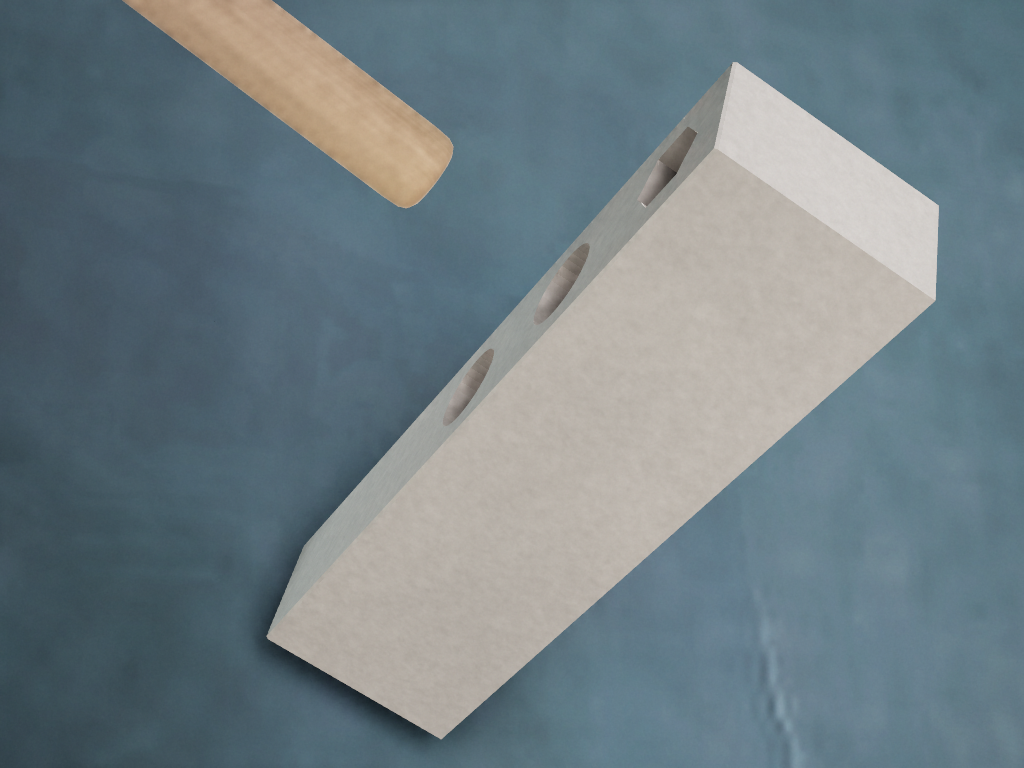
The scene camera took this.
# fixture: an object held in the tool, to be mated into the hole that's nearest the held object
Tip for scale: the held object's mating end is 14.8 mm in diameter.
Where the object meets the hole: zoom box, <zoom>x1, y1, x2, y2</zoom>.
<zoom>110, 0, 700, 590</zoom>
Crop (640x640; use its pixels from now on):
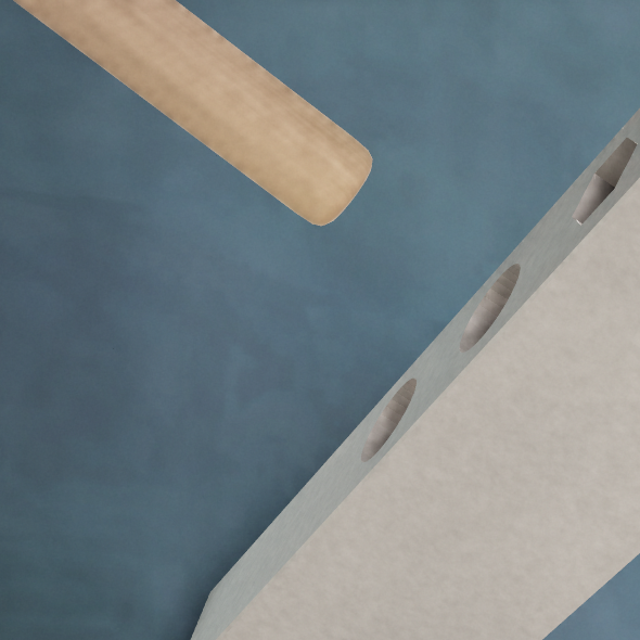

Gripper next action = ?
Tilt the object's rear end 4 deg toward the bottom of the picture, pivoting on its leading end. Move the object 2.9 mm toward the bottom of the picture and 5.4 mm further from the camera. Then guide it straight in.

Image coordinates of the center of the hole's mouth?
(489, 308)

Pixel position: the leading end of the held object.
(350, 194)

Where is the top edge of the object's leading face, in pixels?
(377, 158)

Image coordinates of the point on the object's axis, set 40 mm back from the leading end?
(140, 35)

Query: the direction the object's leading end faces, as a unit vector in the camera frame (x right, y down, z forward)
[0.78, 0.57, 0.25]

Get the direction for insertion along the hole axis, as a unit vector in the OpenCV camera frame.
[0.82, 0.53, 0.22]

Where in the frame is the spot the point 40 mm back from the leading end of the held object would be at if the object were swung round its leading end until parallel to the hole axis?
(130, 49)

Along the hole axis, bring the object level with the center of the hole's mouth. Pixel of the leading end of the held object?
(505, 297)

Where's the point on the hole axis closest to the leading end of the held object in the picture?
(336, 207)
